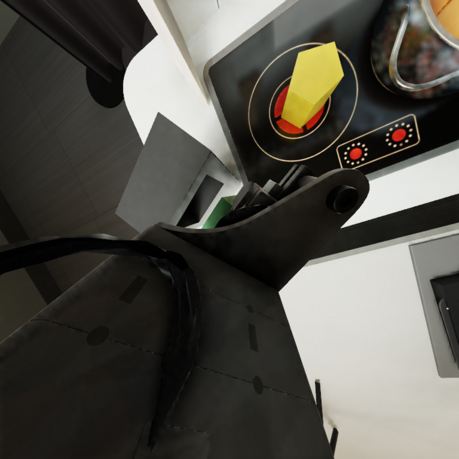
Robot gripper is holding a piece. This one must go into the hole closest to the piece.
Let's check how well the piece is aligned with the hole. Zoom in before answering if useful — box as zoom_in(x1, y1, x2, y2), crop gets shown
zoom_in(150, 150, 270, 270)
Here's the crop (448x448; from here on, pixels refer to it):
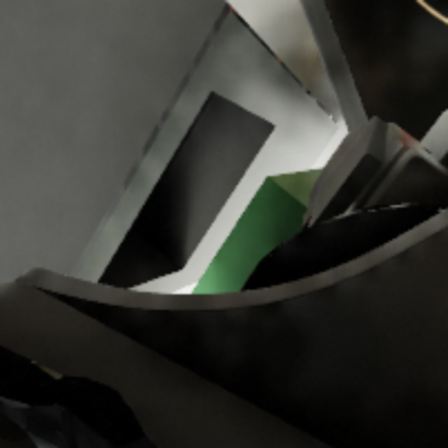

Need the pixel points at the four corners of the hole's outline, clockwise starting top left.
(211, 90), (276, 125), (182, 269), (84, 304)

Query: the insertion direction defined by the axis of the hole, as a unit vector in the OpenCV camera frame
[-0.80, -0.60, 0.04]

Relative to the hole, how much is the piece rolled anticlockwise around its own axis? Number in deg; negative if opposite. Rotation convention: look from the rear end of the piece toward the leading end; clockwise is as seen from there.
+7.1

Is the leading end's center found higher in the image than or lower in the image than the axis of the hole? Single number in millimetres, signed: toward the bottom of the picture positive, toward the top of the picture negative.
+0.5

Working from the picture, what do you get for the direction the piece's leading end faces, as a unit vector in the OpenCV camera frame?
[-0.78, -0.63, 0.06]

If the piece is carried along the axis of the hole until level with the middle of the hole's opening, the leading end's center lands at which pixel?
(196, 208)

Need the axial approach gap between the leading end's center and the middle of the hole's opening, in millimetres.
13.2

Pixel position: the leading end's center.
(248, 247)

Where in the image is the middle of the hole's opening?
(193, 202)

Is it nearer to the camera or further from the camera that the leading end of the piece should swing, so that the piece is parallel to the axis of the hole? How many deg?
1.3 degrees nearer

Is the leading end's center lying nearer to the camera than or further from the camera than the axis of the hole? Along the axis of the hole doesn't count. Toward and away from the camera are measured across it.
further

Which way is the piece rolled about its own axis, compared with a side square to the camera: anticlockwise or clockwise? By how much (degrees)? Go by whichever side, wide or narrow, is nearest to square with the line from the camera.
22.3 degrees anticlockwise

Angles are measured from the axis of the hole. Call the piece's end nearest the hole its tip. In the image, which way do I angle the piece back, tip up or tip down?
Tip down

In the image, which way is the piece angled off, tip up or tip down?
Tip up

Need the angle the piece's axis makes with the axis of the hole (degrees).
2.1
